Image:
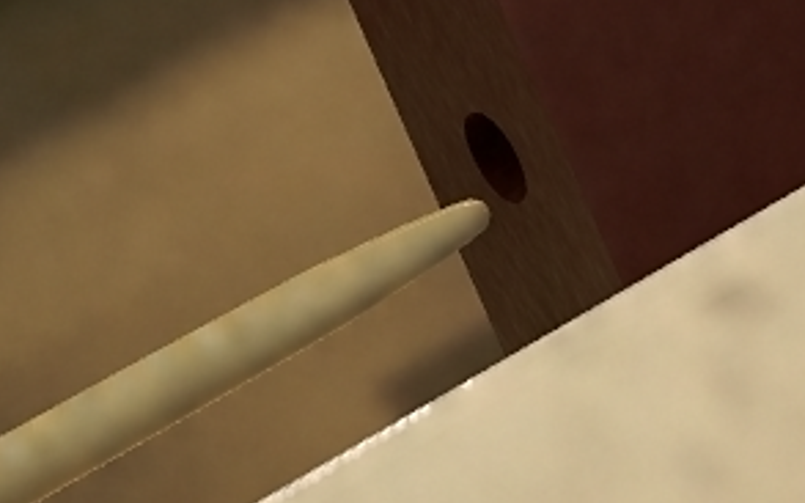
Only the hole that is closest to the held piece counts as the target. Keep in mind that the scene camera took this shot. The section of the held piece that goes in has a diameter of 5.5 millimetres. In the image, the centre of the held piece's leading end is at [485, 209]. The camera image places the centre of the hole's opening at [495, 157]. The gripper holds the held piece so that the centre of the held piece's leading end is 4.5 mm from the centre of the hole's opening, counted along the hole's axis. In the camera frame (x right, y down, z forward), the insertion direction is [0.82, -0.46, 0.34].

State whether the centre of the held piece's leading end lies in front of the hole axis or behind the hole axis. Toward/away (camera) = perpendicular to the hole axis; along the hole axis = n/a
in front
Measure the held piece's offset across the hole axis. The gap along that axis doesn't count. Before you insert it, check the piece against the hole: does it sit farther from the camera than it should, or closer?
Closer
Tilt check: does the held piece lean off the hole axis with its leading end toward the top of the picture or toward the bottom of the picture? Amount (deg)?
0°
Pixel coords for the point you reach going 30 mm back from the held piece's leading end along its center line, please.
[163, 389]
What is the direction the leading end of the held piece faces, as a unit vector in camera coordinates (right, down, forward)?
[0.83, -0.45, 0.34]
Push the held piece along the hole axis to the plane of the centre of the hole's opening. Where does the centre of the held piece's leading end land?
[531, 183]
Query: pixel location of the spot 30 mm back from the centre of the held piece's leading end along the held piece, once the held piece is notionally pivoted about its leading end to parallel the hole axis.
[165, 391]
